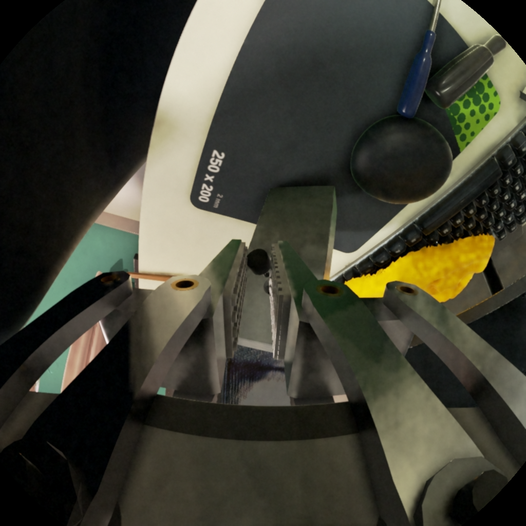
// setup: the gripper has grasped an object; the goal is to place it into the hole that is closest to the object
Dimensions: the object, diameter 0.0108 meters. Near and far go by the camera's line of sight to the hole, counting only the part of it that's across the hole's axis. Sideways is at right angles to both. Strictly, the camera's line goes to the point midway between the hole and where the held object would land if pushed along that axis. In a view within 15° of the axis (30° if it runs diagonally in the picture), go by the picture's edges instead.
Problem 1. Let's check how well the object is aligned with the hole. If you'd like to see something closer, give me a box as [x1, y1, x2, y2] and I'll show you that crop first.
[220, 240, 320, 340]
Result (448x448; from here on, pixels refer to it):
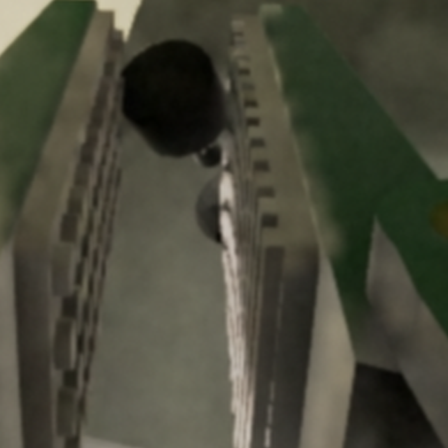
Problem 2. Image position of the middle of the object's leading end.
(211, 157)
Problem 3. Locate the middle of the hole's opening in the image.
(237, 205)
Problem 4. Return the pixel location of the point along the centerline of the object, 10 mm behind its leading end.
(182, 111)
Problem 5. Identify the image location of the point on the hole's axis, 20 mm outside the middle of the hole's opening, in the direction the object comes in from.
(191, 128)
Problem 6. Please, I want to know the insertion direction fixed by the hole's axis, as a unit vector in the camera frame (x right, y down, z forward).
[0.30, 0.53, 0.79]
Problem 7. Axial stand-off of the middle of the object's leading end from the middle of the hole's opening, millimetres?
20 mm
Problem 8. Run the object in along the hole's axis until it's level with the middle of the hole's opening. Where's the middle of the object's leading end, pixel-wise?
(255, 231)
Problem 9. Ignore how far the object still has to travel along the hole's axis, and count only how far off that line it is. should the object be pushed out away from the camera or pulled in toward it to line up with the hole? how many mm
pushed out away from the camera, 5 mm
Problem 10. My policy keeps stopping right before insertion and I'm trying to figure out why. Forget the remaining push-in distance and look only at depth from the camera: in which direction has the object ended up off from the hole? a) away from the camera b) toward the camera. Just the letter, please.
b
